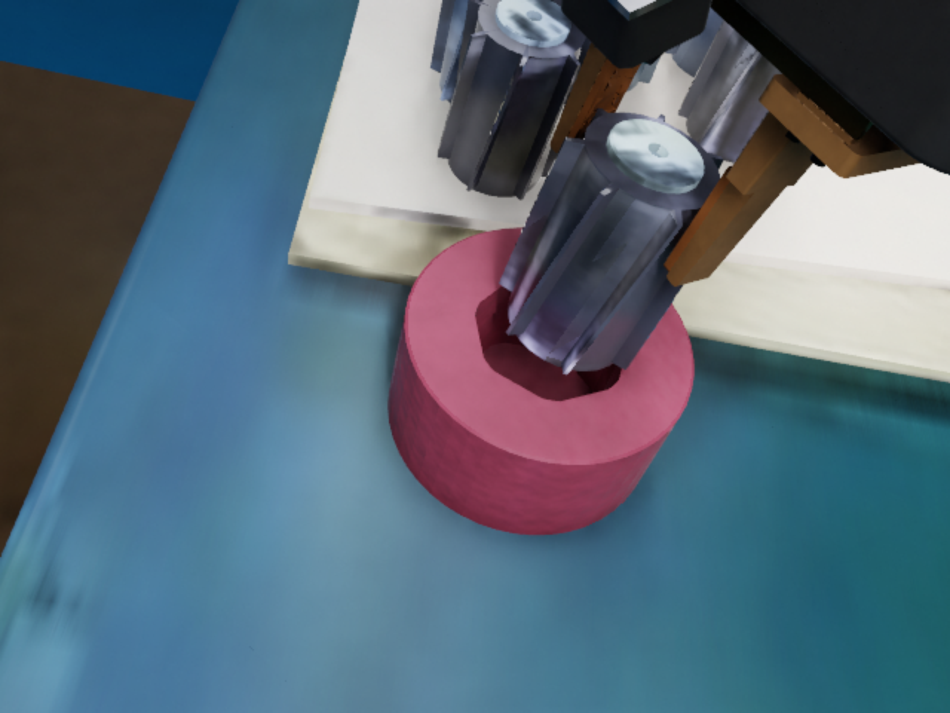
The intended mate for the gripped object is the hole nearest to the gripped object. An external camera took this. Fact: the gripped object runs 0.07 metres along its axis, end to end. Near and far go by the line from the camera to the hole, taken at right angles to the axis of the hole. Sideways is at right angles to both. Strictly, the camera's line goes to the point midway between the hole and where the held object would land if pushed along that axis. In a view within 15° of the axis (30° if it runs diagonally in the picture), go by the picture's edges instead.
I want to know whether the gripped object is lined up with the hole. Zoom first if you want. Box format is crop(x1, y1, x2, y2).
crop(350, 160, 810, 620)
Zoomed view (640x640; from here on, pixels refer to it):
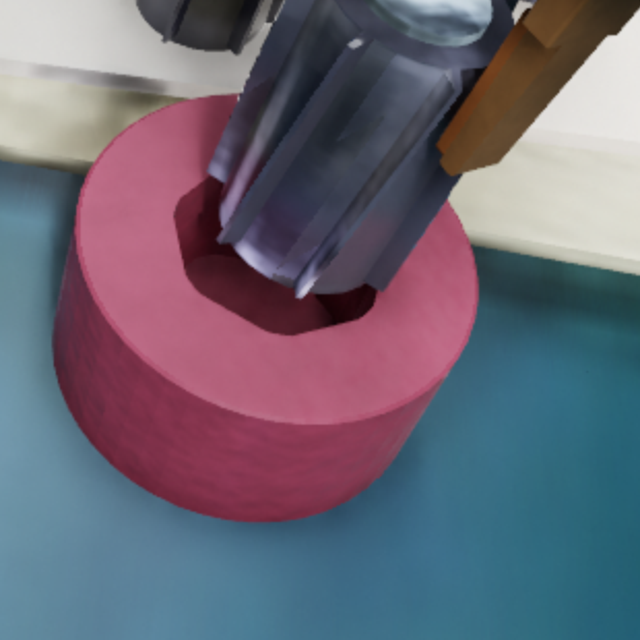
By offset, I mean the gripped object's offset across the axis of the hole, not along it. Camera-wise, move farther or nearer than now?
Nearer
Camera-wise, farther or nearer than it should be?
Farther
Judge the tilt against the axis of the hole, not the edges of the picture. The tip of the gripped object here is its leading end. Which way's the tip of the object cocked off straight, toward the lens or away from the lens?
Toward
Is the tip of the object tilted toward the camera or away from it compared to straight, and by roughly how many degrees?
Toward the camera, 5.6°
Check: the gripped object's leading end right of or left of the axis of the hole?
right
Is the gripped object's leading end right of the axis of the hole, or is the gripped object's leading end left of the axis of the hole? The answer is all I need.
right
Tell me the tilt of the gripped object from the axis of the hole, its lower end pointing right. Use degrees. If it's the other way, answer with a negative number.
-4.1
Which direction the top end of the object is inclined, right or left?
It is inclined to the right.
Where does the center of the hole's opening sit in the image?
[280, 243]
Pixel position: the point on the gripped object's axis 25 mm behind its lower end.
[341, 149]
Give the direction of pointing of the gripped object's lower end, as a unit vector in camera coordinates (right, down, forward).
[-0.28, 0.63, 0.72]
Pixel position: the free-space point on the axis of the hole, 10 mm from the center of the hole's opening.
[292, 215]
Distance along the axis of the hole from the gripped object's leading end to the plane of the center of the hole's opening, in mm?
3 mm
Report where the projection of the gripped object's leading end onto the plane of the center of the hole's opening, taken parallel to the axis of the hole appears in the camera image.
[298, 232]
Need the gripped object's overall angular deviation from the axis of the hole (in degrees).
7.0
